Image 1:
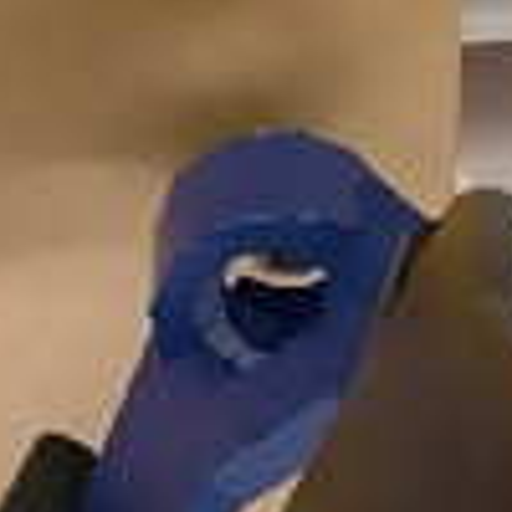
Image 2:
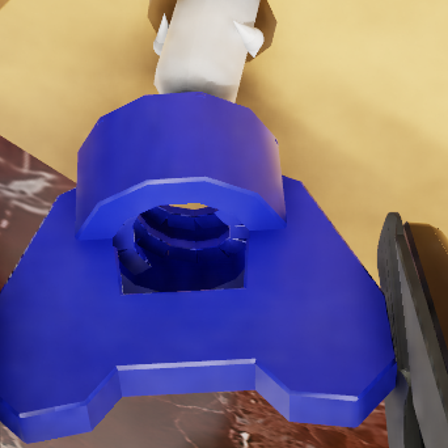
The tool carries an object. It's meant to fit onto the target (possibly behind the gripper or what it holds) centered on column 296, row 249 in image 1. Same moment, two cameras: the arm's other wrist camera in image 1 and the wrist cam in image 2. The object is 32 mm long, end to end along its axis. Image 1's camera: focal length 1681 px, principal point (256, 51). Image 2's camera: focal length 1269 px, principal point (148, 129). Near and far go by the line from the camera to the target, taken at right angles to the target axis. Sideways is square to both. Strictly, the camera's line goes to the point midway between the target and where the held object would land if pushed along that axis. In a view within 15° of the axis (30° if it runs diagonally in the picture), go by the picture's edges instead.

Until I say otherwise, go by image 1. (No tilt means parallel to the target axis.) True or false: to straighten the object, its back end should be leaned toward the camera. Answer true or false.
true
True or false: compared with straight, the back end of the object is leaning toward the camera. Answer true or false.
false
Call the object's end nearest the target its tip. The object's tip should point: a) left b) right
a
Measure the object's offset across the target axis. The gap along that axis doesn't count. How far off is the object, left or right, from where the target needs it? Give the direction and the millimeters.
1 mm left
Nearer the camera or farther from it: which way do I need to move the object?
Farther from it.
